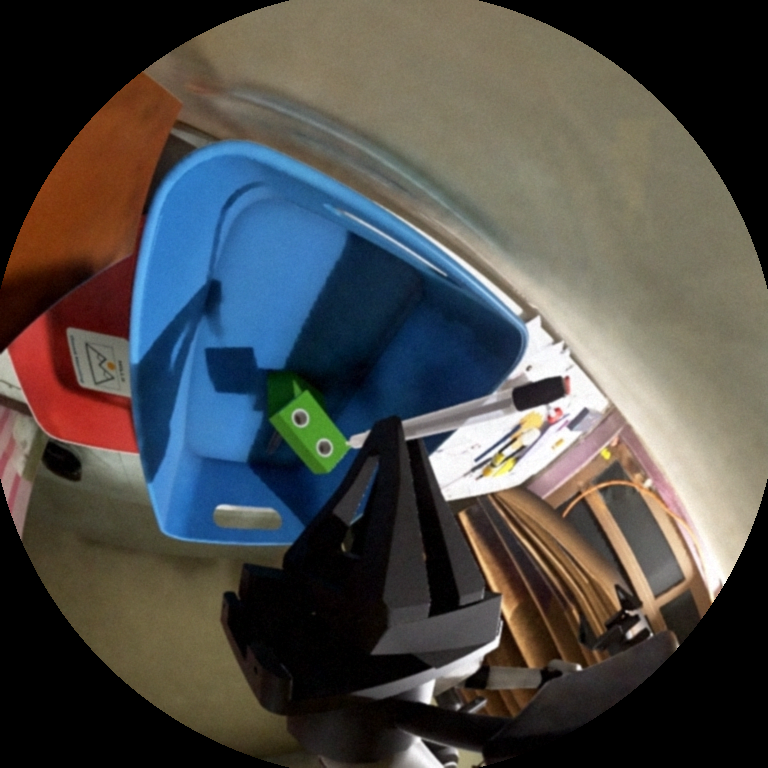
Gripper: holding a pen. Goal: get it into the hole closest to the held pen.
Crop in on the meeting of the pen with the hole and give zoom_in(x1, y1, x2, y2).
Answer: zoom_in(290, 400, 390, 500)
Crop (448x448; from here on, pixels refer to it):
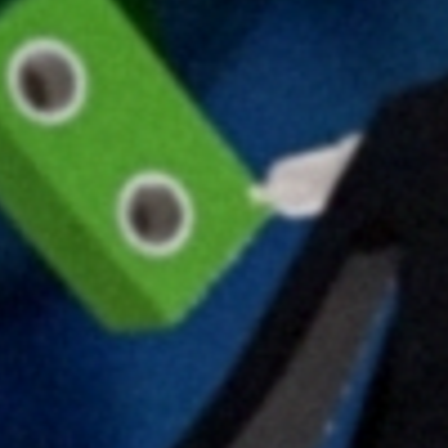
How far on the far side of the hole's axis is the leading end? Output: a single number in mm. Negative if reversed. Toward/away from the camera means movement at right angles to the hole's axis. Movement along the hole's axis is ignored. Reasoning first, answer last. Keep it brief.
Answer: Leading end at x=252, y=196, hole at x=155, y=213
Gap along the axis ≈ 21.1 mm
Pushed straight in, it lands at x=170, y=214
Its miss has a component of 14.8 px farther from the camera
Scale that way ≈ 6.23 px/mm
Offset = 14.8 / 6.23 = 2.4 mm
=> 2.4
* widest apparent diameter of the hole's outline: 66 px
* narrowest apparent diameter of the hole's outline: 57 px
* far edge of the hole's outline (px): x=183, y=207
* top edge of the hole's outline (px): x=147, y=181
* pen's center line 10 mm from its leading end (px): x=297, y=186
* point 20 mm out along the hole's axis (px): x=231, y=195
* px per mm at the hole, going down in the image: 7.2
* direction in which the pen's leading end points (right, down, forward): [-0.63, 0.29, 0.72]
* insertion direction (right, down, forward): [-0.65, 0.30, 0.70]
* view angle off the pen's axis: 33 deg
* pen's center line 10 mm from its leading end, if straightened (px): x=298, y=185
